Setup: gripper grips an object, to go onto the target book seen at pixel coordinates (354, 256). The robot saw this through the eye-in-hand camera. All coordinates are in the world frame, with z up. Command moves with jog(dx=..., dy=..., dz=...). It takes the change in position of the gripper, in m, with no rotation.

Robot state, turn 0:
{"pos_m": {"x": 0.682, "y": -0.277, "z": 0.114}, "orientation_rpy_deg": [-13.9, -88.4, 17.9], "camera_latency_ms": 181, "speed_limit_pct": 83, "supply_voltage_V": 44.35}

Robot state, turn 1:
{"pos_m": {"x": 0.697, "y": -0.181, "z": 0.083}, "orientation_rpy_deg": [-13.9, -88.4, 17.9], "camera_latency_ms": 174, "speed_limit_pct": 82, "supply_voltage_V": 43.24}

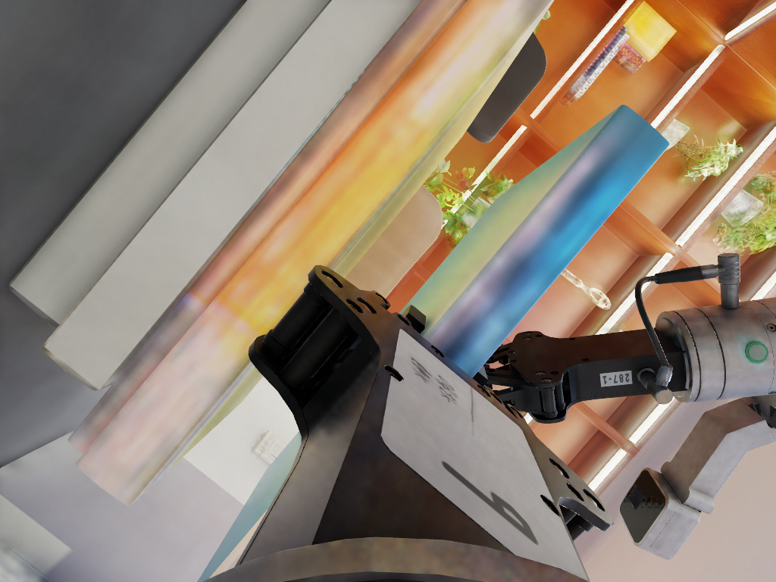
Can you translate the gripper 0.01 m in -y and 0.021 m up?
jog(dx=0.000, dy=-0.010, dz=0.021)

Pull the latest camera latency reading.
174 ms
